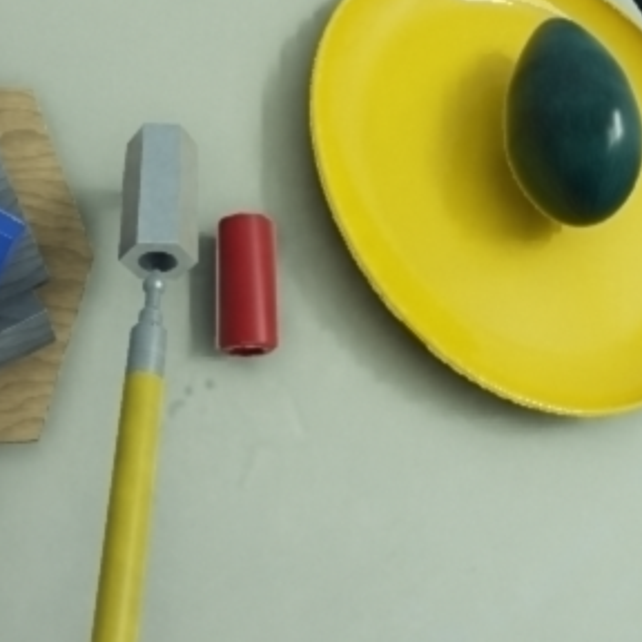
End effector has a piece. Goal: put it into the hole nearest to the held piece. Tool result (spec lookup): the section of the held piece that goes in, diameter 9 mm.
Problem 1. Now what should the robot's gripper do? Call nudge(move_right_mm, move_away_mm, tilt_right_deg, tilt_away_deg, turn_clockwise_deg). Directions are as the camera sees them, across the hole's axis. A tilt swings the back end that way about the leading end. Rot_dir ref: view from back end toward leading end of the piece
nudge(0.3, 5.7, 3, 1, 0)
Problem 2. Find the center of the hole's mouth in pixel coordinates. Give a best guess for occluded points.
(157, 262)
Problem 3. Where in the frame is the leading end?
(156, 270)
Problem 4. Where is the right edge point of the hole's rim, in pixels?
(177, 262)
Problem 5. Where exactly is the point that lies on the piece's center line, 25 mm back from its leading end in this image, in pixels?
(146, 360)
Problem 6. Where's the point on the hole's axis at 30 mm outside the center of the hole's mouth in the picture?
(153, 366)
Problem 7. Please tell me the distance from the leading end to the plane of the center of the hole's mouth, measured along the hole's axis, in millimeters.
6
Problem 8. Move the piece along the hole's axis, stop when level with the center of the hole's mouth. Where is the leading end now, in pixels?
(157, 250)
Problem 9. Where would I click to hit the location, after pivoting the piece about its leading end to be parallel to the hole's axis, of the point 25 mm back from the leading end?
(152, 361)
